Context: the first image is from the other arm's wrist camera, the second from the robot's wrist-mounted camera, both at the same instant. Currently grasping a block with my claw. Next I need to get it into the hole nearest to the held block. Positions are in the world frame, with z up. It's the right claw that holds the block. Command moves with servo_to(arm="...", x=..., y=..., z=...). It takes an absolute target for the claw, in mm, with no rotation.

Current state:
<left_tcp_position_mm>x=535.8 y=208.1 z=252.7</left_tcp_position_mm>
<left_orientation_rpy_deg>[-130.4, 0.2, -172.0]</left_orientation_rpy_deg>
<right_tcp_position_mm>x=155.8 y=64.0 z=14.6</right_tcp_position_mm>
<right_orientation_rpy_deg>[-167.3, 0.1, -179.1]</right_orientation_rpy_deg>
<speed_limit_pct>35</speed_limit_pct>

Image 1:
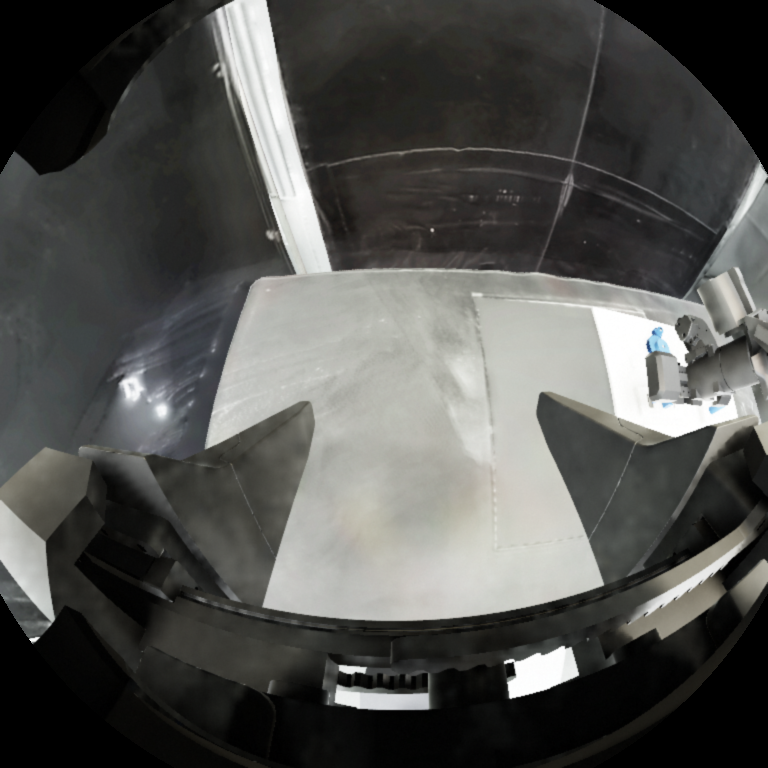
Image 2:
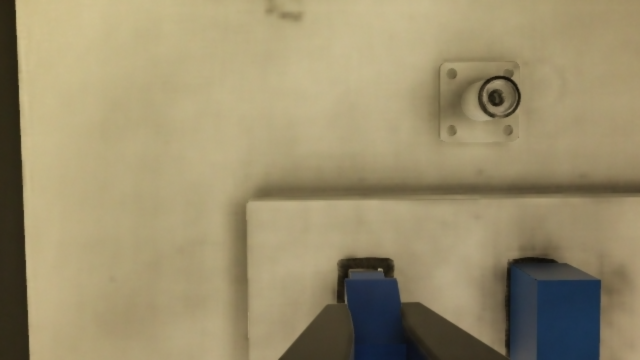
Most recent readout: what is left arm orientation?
[-130.4, 0.2, -172.0]
